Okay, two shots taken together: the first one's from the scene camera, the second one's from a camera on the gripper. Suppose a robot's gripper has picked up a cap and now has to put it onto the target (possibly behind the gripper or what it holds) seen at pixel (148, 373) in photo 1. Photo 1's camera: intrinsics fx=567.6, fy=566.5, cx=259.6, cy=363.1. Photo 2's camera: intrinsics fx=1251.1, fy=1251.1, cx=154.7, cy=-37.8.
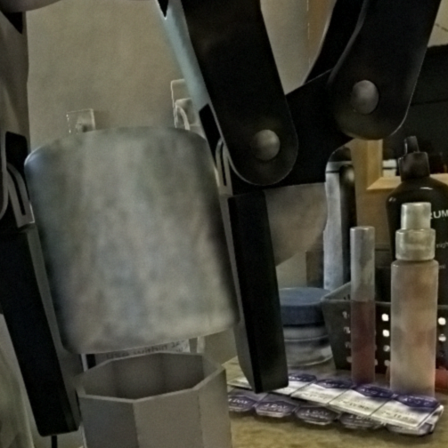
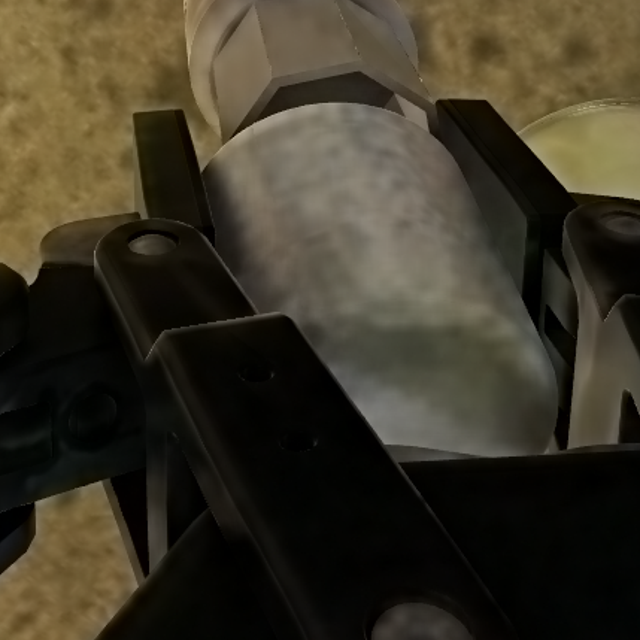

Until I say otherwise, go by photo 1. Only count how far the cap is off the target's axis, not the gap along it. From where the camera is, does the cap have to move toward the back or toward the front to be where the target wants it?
front

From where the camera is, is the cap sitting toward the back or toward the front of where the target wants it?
back

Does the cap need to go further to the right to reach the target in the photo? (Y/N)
N

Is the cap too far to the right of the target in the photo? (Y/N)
Y

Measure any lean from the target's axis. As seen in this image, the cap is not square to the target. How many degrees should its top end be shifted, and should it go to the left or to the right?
3 degrees, to the right

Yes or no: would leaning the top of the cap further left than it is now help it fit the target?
no

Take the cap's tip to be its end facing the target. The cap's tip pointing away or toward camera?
toward
